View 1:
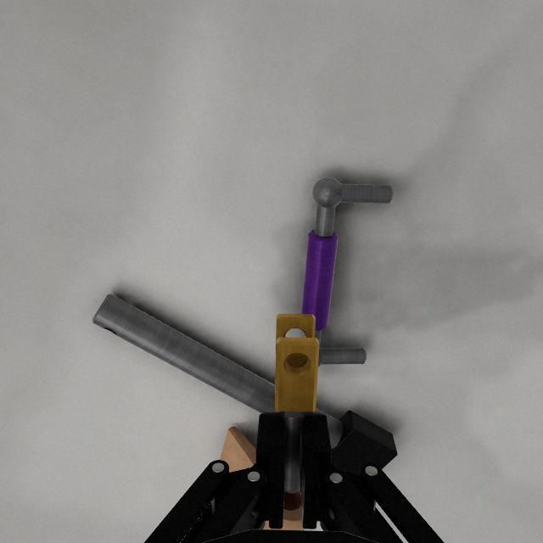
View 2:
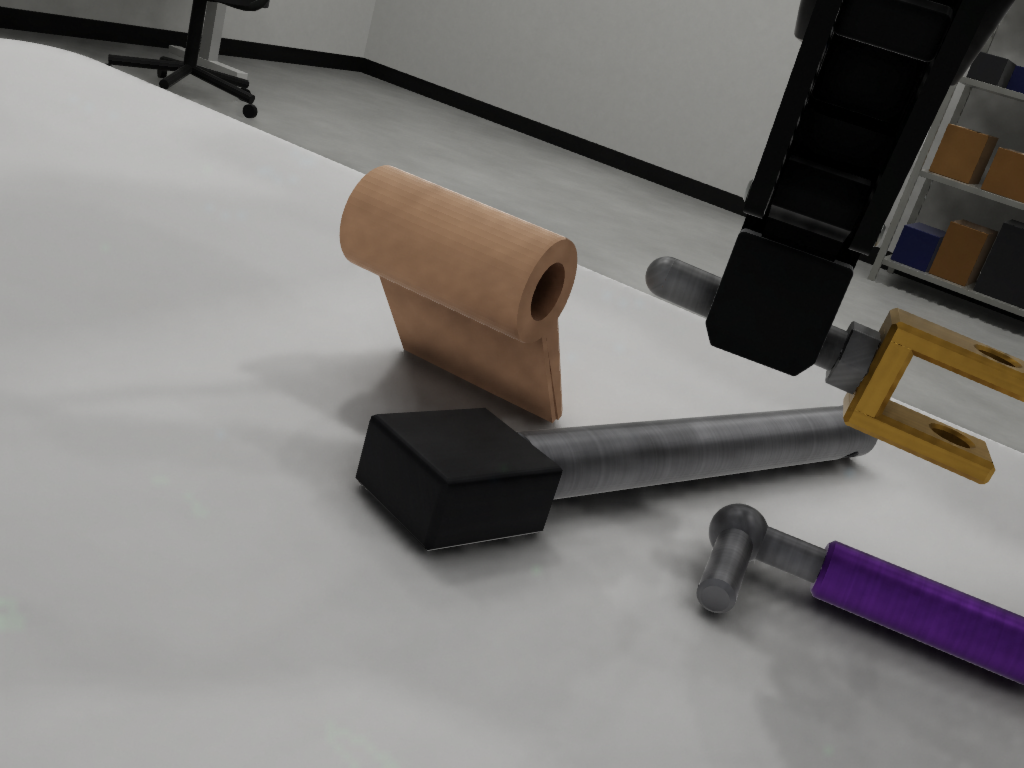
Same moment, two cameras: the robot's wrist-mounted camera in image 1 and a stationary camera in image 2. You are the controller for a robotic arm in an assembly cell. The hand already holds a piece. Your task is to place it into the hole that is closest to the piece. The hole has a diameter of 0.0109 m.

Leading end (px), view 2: (647, 269)
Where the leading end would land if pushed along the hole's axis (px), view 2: (572, 238)
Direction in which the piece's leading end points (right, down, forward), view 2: [-0.90, -0.41, 0.17]
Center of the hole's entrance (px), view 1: (288, 497)
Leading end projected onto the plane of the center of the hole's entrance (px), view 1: (279, 518)
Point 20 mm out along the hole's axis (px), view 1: (302, 459)
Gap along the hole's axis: 14.9 mm
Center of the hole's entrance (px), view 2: (548, 291)
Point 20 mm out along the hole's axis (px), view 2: (648, 336)
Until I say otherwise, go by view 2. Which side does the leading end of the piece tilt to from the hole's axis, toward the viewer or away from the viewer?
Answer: Toward
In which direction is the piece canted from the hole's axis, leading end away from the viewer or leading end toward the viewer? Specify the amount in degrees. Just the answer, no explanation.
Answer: 13.7° toward
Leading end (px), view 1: (290, 489)
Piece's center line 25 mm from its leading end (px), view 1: (292, 430)
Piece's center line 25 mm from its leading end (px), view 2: (787, 329)
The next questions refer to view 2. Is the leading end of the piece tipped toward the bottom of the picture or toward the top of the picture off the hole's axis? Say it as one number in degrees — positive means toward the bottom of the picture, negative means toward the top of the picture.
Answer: -0.6
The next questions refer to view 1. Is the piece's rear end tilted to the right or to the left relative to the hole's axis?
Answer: Left
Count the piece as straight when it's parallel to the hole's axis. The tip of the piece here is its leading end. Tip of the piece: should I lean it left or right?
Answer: Left.
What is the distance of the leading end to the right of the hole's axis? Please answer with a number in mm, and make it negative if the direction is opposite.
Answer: -0.1
